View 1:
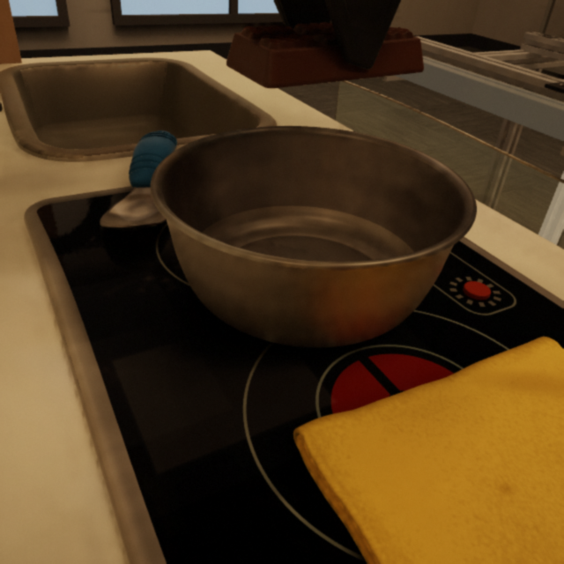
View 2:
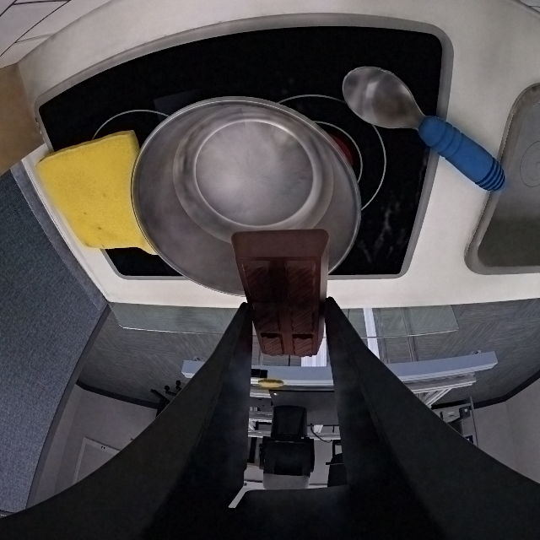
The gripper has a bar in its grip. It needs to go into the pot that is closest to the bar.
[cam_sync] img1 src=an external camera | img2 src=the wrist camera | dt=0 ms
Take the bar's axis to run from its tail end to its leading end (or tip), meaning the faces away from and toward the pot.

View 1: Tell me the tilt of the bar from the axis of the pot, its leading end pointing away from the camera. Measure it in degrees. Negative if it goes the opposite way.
1
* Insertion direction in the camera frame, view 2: [0.09, -0.72, 0.69]
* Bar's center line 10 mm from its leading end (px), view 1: (329, 40)
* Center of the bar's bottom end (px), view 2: (286, 295)
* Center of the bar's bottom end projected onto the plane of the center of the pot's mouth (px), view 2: (289, 245)
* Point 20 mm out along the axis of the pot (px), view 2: (231, 248)
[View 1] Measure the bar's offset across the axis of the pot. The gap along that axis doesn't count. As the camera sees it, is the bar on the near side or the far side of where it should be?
the far side
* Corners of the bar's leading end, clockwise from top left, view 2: (229, 231), (329, 228), (323, 337), (258, 337)
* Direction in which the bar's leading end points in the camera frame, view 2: [0.09, -0.71, 0.70]
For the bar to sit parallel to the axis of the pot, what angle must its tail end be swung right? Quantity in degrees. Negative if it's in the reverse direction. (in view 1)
1
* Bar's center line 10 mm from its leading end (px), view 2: (284, 314)
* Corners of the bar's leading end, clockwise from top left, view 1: (223, 64), (372, 52), (426, 72), (266, 89)
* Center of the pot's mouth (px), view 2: (239, 221)
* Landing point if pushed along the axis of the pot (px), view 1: (317, 151)
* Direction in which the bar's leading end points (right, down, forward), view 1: [-0.05, 0.81, 0.58]
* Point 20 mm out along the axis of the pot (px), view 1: (319, 126)
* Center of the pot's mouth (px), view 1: (314, 178)
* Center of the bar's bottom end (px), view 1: (326, 68)
